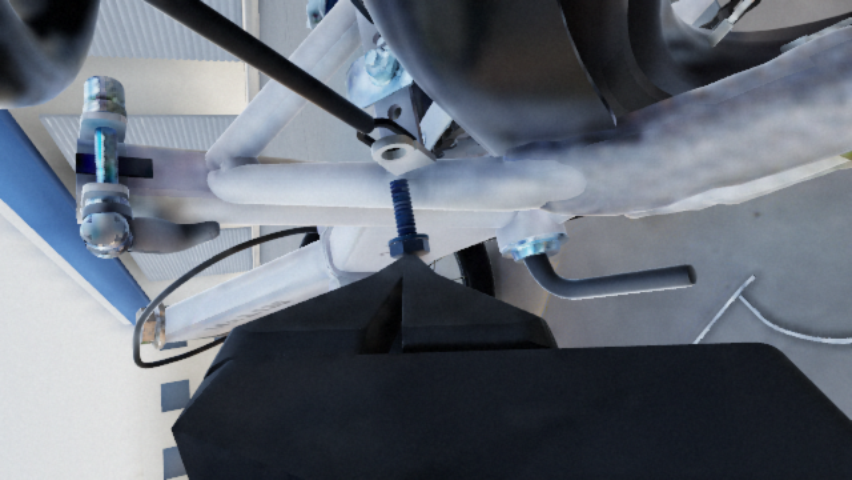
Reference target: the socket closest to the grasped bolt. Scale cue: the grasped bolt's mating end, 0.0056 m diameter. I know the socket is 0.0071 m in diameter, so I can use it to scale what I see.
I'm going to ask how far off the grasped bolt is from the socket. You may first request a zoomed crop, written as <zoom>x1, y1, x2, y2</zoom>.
<zoom>320, 140, 470, 290</zoom>
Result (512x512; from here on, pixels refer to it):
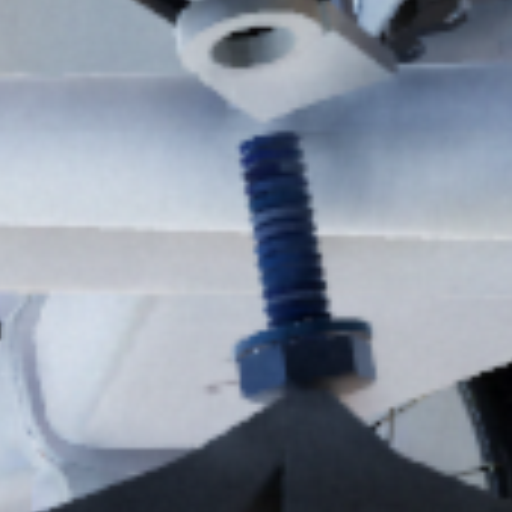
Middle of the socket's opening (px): (253, 47)
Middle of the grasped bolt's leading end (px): (269, 144)
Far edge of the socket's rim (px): (256, 66)
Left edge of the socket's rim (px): (210, 54)
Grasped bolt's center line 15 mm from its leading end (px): (297, 313)
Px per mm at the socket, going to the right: 12.1
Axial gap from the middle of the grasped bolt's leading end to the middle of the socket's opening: 6.1 mm
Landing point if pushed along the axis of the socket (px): (258, 80)
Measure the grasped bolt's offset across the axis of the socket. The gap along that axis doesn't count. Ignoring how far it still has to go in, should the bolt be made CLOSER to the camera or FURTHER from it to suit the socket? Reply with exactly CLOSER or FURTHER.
CLOSER
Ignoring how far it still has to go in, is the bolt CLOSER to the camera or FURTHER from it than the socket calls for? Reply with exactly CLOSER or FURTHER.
FURTHER
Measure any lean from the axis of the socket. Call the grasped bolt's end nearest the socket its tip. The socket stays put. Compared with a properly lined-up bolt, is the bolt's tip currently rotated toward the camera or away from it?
The tip is rotated 4° toward the camera.
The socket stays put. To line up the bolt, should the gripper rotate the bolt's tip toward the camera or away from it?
Rotate the tip 4° away from the camera.
